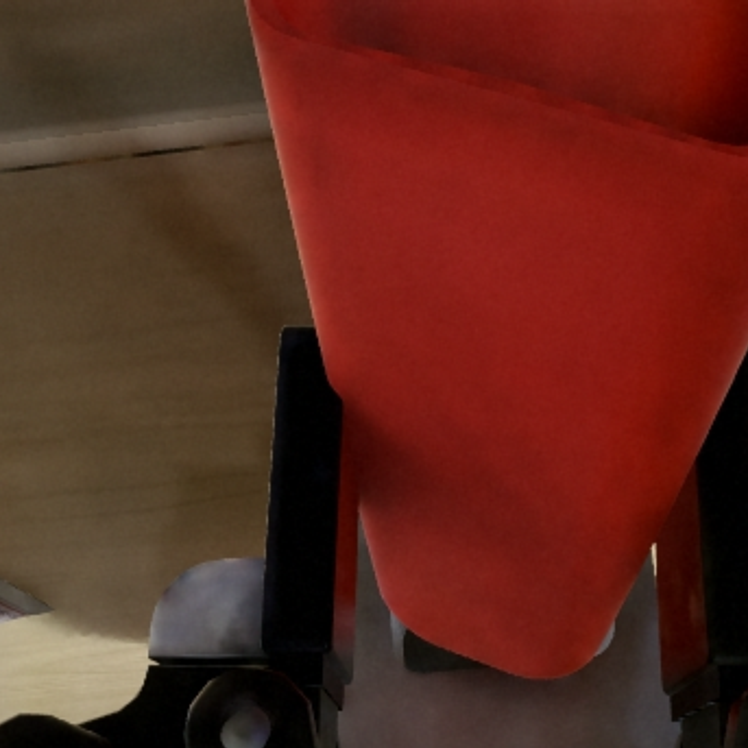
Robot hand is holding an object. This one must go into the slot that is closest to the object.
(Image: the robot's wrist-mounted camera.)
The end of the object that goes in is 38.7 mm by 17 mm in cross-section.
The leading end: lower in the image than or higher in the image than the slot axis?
Lower

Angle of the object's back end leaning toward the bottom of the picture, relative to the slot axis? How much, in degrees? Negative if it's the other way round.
-9

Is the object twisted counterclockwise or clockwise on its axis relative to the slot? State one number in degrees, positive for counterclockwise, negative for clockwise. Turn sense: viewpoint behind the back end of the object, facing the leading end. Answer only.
-27

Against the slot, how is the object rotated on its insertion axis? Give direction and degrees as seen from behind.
Clockwise 27°

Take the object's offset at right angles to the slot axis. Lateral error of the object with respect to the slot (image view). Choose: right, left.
Left

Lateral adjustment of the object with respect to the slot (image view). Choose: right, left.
Right

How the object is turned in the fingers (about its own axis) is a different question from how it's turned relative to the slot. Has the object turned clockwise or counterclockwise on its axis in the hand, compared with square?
Clockwise

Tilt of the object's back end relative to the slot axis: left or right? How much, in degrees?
1 deg right

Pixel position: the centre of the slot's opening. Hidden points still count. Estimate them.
(503, 615)

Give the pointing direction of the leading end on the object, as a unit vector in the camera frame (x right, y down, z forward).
[-0.01, 0.47, 0.88]

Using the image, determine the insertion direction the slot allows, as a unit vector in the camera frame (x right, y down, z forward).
[0.01, 0.31, 0.95]

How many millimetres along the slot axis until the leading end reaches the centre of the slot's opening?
Can't tell exactly when looking along the axis: roughly 2 to 19 mm. A look from the side would settle it.

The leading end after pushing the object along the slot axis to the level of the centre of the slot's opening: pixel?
(491, 633)

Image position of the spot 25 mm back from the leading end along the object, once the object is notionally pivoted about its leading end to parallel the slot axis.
(494, 586)
